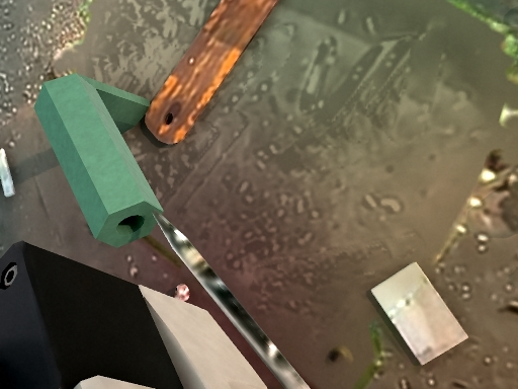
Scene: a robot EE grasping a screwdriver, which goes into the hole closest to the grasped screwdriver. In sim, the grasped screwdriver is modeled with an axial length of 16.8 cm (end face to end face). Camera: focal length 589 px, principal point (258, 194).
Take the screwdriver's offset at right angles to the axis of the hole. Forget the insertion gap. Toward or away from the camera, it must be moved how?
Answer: Away from the camera
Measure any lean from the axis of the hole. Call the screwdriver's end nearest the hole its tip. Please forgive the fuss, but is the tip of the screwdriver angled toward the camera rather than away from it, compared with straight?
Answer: Yes
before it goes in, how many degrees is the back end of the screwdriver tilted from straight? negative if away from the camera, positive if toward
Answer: -5°
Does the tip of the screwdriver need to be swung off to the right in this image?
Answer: Yes.
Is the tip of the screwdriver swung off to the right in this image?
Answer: No.
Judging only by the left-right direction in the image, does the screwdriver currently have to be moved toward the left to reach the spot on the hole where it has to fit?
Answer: Yes
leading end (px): (153, 211)
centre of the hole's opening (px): (130, 225)
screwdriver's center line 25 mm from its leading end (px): (202, 270)
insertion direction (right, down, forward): [-0.49, -0.73, 0.48]
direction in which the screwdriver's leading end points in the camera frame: [-0.63, -0.69, 0.36]
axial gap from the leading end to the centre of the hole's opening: 0.0028 m
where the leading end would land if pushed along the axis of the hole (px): (150, 204)
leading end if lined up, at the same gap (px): (133, 231)
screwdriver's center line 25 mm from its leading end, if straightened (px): (188, 275)
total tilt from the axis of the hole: 11°
